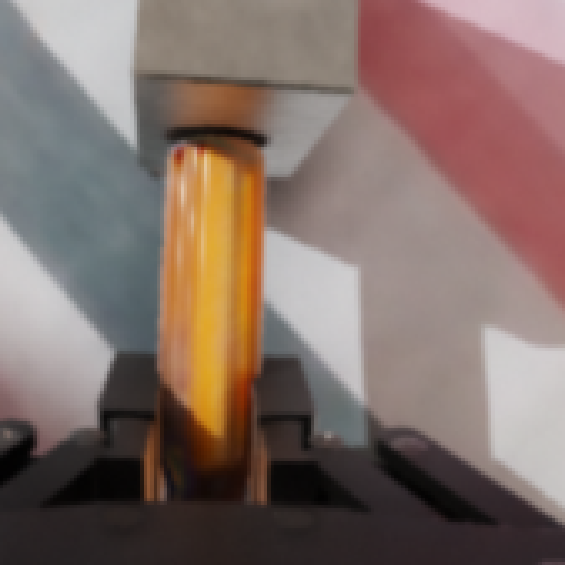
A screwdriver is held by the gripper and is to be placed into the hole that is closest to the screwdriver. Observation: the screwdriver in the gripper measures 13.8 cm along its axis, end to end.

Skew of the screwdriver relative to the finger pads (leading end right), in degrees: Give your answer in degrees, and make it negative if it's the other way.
1

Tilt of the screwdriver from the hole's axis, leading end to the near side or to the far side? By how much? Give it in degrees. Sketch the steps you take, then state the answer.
If it were straight, the screwdriver would be seen about 77° from end-on
It's seen about 74° from end-on
Its tail end leans 77 - 74 = 3° to the near side, so its leading end points to the far side
So: 3° to the far side
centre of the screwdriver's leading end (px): [217, 140]
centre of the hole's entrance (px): [217, 138]
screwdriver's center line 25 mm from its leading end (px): [211, 308]
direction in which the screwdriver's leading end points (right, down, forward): [0.02, -0.95, 0.31]
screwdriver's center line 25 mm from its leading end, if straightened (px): [208, 309]
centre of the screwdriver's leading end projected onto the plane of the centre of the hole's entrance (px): [217, 134]
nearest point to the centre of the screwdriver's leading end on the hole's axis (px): [216, 144]
